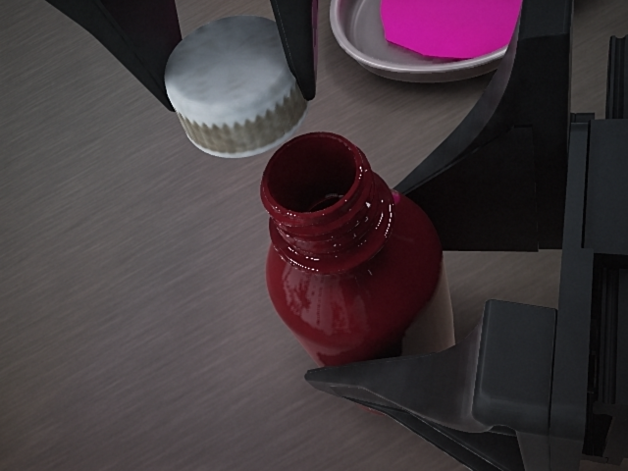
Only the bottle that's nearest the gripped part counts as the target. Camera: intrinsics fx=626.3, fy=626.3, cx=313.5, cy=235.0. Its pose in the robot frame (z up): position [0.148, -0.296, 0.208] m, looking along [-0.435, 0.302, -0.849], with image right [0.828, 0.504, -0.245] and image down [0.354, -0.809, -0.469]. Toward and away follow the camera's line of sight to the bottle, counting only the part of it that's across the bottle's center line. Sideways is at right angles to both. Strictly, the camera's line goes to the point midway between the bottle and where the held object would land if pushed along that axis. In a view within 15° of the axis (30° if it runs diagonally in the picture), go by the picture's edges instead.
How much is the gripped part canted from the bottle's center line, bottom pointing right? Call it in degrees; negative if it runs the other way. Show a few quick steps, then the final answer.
Bottom at [246, 107]
10 mm back along its center line: [234, 75]
If it were straight, that would be at [231, 78]
The difference has a component of 4.1 px right
At about 4.57 px/mm, that's 4.1 / 4.57 = 0.9 mm
Its back end leans asin(0.9 / 10) = 5° that way, so its bottom points left
=> -5

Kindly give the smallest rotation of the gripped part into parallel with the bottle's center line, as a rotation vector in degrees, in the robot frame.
[5, -2, 0]

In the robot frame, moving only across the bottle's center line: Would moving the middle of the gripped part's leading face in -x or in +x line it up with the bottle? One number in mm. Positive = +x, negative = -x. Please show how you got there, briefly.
Move right ≈ 6.9 mm, along [0.60, 0.80, 0.00]
Move away from the camera ≈ -16.5 mm, along [-0.80, 0.60, 0.00]
x: 6.9 × 0.6 + -16.5 × -0.8 = 17.3 mm
=> 17.3

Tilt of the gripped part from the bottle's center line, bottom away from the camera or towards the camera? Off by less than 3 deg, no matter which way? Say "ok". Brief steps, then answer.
Bottom at [246, 107]
10 mm back along its center line: [234, 75]
If it were straight, that would be at [231, 78]
The difference has a component of 0.9 px away from the camera
At about 3.2 px/mm, that's 0.9 / 3.2 = 0.3 mm
Its back end leans asin(0.3 / 10) = 2° that way, so its bottom points towards the camera
=> ok

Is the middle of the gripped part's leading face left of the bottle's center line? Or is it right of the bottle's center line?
left

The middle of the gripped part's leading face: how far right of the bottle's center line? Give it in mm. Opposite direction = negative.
-6.9

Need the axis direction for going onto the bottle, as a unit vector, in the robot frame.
[0.00, 0.00, -1.00]

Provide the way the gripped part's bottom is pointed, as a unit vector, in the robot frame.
[-0.03, -0.09, -1.00]

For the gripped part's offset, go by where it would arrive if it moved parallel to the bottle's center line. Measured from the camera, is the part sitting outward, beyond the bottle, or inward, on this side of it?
Outward

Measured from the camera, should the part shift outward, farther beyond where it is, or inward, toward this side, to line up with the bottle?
Inward
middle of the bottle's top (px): [311, 172]
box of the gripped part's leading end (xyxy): [184, 61, 310, 158]
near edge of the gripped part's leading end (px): [267, 151]
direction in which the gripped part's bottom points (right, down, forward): [0.17, 0.53, 0.83]

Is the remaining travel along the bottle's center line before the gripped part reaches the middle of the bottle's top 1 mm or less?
no
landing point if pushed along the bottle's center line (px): [262, 137]
